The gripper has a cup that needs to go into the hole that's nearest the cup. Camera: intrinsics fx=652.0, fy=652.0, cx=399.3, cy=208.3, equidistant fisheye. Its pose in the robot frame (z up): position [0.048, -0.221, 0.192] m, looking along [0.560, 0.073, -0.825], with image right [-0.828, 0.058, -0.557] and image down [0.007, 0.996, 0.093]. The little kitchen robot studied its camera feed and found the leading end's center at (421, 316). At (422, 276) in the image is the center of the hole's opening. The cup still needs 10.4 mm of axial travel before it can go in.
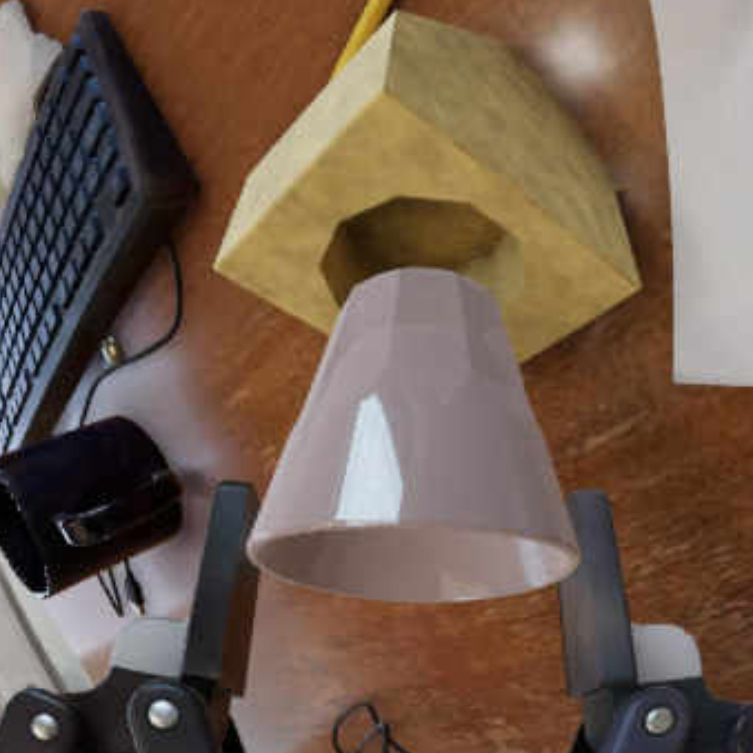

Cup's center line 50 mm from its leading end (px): (414, 536)
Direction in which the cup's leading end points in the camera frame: [0.04, -0.70, 0.71]
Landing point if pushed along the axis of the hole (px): (422, 282)

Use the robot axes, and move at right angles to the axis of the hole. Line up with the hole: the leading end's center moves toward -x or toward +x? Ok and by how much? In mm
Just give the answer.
-x, 0.7 mm

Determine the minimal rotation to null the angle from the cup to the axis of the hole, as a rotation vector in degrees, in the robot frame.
[4, 1, 2]

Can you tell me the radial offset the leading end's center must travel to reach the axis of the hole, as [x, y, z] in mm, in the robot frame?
[-0.7, -1.6, 1.0]

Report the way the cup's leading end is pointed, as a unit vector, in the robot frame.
[0.36, -0.65, -0.67]

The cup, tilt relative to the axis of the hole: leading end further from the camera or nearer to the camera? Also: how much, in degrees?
Nearer, 5°

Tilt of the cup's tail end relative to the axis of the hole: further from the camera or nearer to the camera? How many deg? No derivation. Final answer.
Further, 5°

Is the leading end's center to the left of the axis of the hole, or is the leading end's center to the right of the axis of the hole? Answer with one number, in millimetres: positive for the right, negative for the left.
+0.1

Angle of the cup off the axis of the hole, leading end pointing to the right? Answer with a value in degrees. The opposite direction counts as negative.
-1

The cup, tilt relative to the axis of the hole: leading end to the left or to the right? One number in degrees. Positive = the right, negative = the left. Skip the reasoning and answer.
-1
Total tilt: 5°
